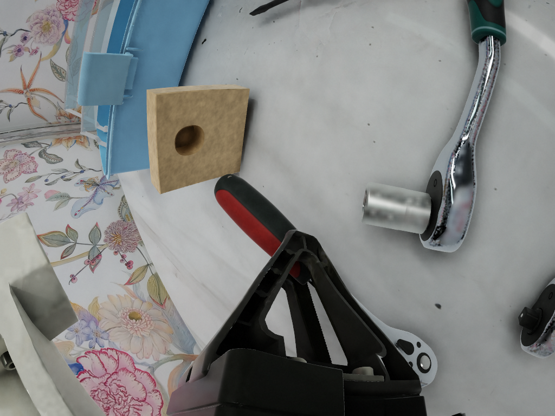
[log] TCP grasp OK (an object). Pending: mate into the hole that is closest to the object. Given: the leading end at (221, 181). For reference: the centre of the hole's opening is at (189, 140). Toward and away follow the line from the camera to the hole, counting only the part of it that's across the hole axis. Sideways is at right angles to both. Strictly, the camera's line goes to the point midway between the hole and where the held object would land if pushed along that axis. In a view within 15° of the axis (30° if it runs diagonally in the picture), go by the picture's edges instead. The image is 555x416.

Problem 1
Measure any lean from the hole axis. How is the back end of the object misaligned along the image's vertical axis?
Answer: Tilted down
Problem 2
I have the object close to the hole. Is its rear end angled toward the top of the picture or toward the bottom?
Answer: Bottom
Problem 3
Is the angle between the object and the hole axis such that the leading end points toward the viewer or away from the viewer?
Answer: Toward
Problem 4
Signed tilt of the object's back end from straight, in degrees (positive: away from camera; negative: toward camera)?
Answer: +16°
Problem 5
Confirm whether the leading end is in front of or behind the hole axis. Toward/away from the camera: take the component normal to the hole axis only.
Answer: Behind
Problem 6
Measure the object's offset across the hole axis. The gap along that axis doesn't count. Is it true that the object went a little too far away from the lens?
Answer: Yes
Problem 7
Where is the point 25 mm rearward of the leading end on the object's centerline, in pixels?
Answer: (252, 212)
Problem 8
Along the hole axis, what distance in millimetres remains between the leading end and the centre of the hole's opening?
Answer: 33.6 mm
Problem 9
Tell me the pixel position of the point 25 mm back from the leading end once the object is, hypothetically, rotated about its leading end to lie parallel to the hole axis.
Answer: (249, 205)
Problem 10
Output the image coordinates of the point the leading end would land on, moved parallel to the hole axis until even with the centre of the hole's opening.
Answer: (193, 158)
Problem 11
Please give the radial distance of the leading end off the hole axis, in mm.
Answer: 12.8 mm
